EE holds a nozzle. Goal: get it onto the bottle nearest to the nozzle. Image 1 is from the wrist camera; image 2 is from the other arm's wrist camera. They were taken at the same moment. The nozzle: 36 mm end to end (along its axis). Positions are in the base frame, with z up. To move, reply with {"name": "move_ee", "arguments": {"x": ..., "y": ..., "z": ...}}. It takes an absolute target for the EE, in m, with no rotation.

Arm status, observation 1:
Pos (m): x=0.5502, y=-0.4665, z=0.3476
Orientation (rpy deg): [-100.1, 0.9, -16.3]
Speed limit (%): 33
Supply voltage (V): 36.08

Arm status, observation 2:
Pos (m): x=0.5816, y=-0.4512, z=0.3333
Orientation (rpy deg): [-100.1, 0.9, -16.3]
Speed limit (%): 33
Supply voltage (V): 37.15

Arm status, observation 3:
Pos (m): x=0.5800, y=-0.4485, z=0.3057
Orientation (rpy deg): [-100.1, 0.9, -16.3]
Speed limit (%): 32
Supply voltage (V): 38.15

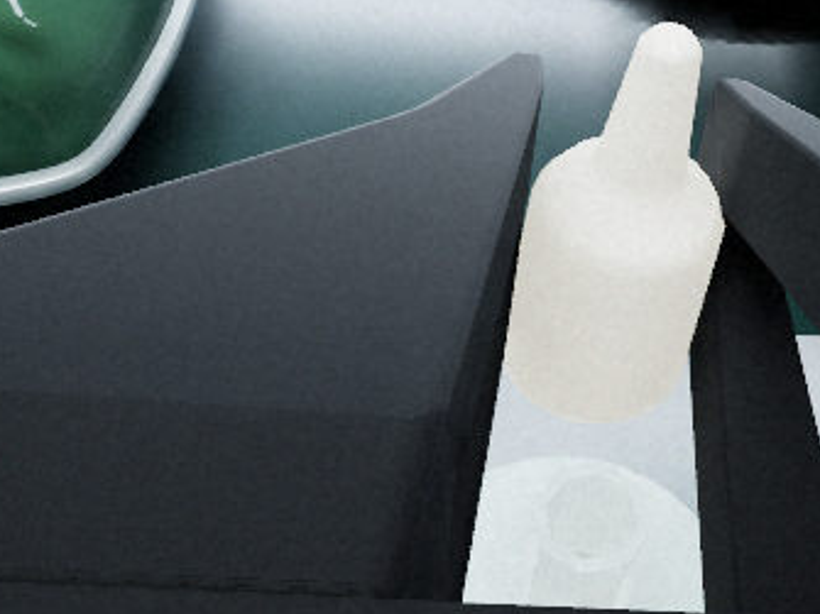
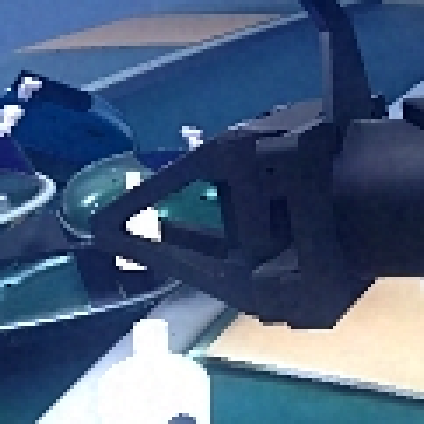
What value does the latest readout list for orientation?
[-100.1, 0.9, -16.3]

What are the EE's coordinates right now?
x=0.5800, y=-0.4485, z=0.3057
